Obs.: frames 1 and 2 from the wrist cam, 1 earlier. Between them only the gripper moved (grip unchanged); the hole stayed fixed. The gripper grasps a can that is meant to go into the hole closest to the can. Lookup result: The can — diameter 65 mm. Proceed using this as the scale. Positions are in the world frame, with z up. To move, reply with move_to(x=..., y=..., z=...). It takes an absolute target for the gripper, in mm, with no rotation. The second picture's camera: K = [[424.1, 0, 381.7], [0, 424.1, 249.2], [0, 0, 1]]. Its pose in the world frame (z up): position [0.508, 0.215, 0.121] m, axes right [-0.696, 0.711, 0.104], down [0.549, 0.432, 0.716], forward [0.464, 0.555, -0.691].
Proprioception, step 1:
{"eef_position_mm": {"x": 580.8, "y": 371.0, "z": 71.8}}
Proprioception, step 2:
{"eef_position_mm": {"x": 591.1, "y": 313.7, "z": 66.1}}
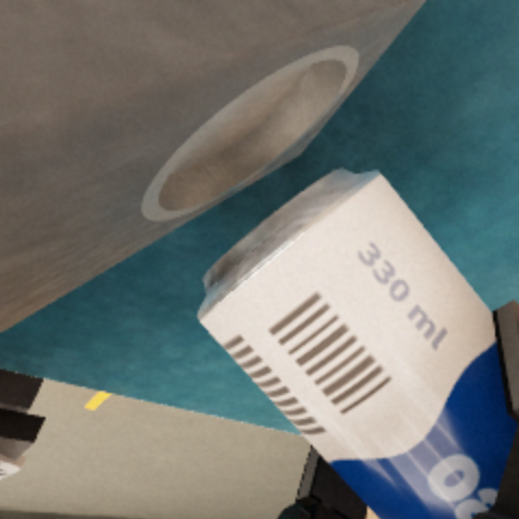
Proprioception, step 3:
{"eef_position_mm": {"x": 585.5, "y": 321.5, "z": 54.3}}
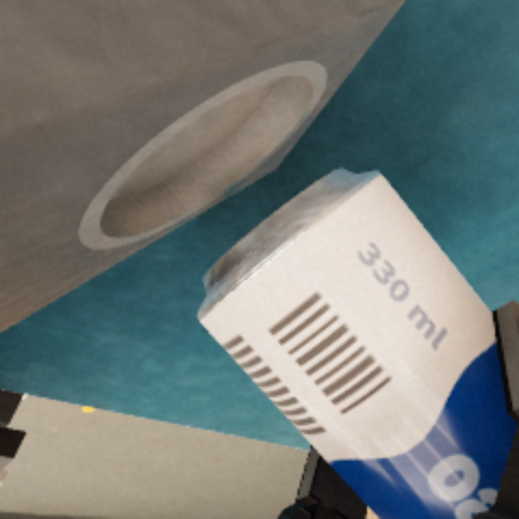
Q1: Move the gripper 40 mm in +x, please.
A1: move_to(x=625.5, y=321.5, z=54.3)
